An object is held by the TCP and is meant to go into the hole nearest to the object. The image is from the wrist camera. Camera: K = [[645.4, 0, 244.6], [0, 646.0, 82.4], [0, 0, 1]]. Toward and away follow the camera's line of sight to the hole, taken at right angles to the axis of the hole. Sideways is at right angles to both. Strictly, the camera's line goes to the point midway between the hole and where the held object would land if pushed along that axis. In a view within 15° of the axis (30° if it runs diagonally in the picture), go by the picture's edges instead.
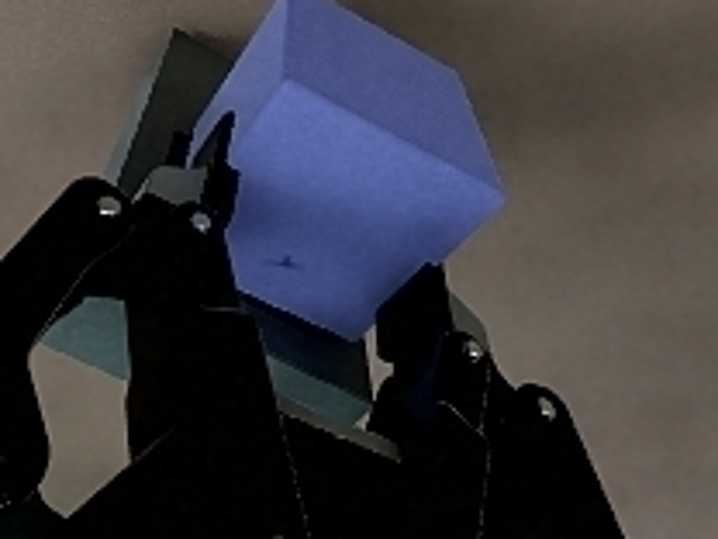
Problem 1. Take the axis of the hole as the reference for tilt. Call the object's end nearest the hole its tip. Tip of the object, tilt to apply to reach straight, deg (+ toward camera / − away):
5°

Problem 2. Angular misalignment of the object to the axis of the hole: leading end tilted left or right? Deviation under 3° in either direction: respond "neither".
neither

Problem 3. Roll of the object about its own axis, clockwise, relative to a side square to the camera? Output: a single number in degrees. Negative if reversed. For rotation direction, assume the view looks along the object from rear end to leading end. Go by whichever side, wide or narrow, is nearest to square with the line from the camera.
-23
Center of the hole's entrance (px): (247, 226)
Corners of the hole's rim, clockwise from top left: (175, 128), (323, 209), (337, 347), (141, 251)
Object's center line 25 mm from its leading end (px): (311, 171)
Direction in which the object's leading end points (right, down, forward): [-0.49, 0.73, 0.48]
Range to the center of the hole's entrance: 20.3 cm
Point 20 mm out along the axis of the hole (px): (283, 182)
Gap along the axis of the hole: 4.1 mm
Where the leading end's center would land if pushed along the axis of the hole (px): (259, 234)
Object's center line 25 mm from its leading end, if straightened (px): (314, 169)
